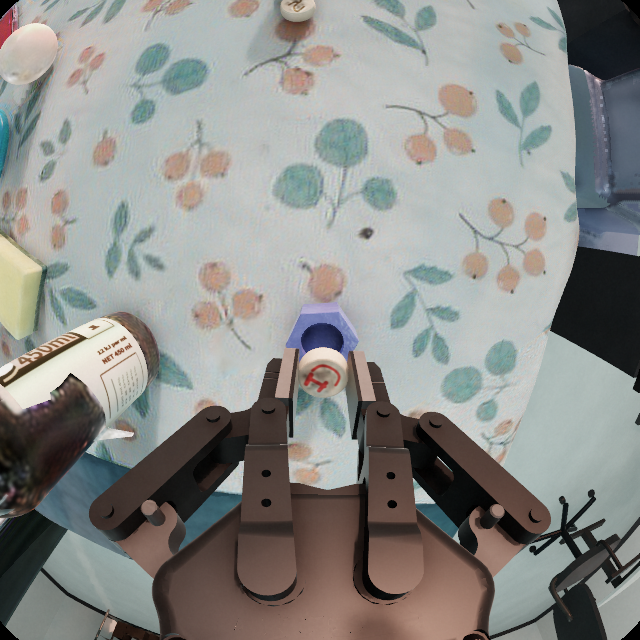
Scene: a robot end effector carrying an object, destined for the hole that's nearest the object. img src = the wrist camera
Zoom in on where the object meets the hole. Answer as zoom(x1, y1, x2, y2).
zoom(260, 290, 370, 400)
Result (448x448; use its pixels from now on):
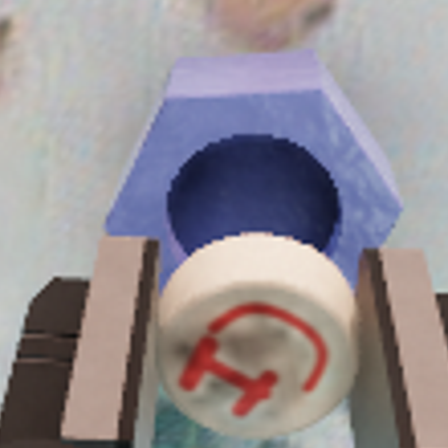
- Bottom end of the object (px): [257, 314]
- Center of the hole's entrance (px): [253, 219]
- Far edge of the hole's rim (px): [252, 300]
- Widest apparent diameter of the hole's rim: 178 px
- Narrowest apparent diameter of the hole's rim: 165 px
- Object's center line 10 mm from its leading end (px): [257, 364]
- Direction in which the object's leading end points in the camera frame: [0.01, -0.43, 0.90]
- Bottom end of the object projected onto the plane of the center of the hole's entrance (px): [257, 220]

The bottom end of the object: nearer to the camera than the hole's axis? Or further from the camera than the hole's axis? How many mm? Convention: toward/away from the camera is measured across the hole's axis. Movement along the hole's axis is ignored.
Further, 0.2 mm

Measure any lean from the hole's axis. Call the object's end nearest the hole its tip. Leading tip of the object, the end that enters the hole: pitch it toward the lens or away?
Away

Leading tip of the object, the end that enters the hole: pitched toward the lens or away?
Toward the lens
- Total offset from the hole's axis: 0.6 mm
